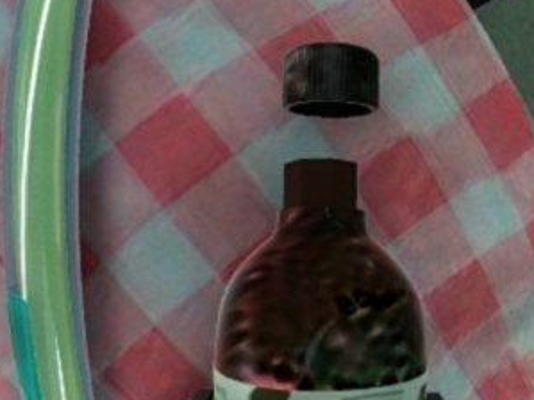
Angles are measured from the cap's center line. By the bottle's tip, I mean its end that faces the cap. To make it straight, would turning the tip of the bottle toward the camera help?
Yes
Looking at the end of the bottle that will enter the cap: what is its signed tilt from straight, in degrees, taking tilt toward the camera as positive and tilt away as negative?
-8°
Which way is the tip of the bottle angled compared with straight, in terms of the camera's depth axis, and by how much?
Away from the camera, 8°
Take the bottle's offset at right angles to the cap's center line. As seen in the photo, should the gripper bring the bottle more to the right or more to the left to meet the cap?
It should bring it more to the right.
